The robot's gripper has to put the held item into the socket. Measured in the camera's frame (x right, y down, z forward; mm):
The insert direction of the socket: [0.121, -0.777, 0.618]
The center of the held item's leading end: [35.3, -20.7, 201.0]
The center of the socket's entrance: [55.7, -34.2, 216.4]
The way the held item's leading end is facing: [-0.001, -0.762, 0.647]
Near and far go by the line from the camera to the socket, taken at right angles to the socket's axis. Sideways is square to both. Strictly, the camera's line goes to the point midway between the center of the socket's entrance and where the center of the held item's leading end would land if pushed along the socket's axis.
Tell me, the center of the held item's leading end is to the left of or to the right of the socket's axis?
Left
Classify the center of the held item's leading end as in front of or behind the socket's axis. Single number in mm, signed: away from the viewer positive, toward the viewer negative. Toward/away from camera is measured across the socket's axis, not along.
-7
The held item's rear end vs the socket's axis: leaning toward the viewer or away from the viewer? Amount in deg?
1° toward
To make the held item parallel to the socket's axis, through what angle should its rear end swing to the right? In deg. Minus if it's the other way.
-7
